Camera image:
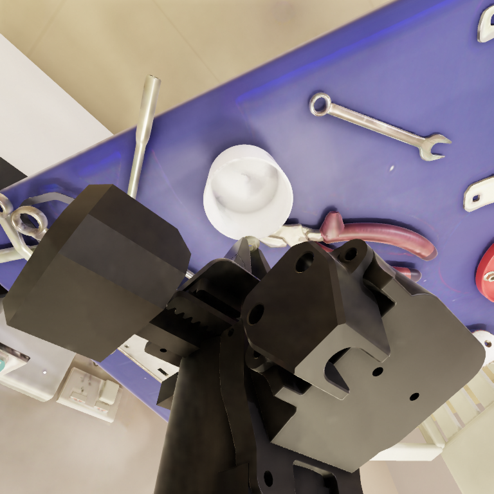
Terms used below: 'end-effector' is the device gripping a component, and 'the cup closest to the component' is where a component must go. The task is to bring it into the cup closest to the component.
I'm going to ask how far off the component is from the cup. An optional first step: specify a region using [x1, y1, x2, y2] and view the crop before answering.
[120, 110, 340, 330]
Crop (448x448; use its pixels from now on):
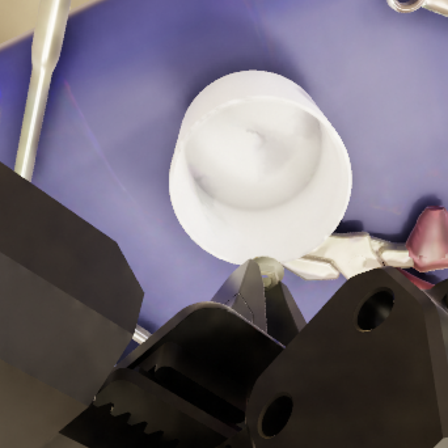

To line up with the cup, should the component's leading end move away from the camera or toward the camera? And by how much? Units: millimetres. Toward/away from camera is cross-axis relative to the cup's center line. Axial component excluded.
18.8 mm toward

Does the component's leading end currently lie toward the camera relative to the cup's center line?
no

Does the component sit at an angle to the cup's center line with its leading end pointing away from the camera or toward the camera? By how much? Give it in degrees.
4° toward
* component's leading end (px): (263, 271)
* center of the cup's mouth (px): (261, 188)
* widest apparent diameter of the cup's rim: 174 px
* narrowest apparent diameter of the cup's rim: 163 px
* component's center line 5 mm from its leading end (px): (263, 280)
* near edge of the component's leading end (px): (261, 255)
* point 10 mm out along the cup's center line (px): (263, 200)
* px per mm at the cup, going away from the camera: 2.5
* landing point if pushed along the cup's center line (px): (258, 235)
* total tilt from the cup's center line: 7°
